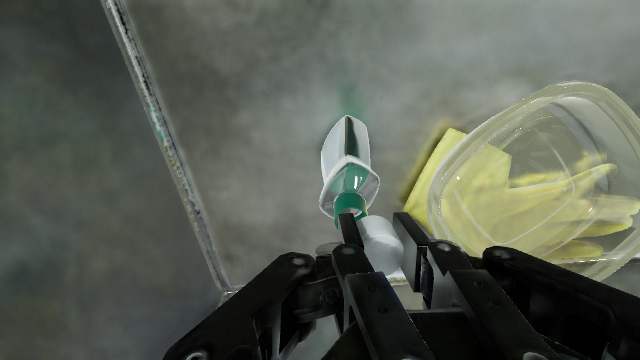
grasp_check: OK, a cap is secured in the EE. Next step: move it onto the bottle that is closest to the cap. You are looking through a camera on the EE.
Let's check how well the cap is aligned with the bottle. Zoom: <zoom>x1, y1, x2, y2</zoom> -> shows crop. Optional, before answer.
<zoom>280, 140, 430, 290</zoom>
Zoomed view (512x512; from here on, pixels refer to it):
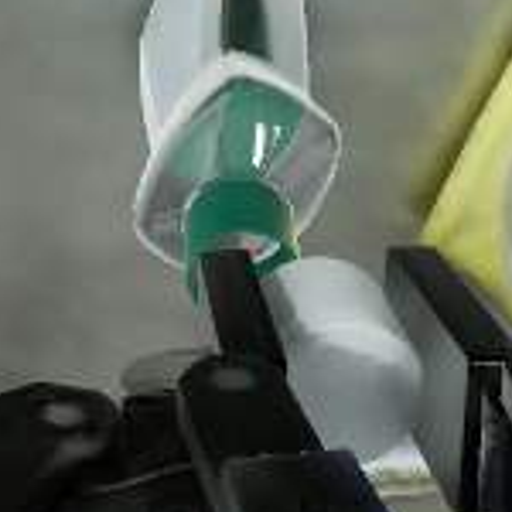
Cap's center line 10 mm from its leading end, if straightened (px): [319, 373]

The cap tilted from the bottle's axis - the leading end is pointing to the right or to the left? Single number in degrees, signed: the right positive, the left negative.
-7
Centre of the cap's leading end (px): [311, 327]
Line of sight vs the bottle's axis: 36°
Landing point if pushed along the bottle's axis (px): [291, 214]
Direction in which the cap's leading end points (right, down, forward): [-0.07, -0.35, 0.94]
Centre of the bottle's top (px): [244, 277]
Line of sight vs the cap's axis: 32°
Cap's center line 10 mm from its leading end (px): [326, 364]

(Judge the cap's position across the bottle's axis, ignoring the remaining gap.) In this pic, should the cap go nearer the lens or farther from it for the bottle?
Farther

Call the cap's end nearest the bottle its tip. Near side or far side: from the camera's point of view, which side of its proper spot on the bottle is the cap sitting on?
Near side
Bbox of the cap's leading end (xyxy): [233, 256, 388, 395]

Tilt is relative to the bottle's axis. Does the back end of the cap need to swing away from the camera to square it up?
Yes

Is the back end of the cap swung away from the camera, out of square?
No
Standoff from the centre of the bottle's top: 30.1 mm
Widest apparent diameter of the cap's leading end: 158 px
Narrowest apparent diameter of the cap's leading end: 136 px
